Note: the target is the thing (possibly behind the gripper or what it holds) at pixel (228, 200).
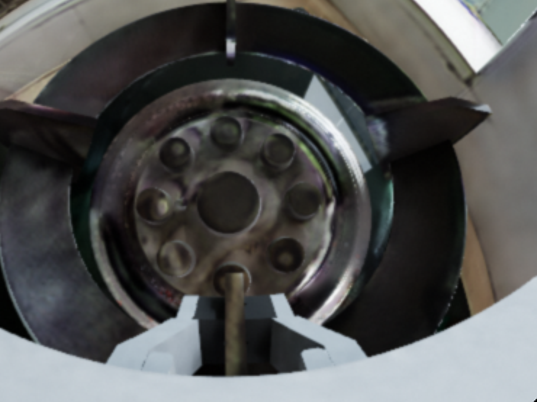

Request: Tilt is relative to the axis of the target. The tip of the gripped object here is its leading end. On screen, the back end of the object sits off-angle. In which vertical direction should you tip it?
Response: Down
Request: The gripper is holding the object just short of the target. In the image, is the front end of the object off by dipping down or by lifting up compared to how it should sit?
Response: down
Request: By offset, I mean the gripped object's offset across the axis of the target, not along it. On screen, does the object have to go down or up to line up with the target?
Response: Down
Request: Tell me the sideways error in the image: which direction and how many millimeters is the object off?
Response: Right, 2.4 mm
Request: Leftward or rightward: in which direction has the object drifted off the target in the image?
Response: Rightward
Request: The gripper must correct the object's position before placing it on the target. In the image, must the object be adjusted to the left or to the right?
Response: To the left
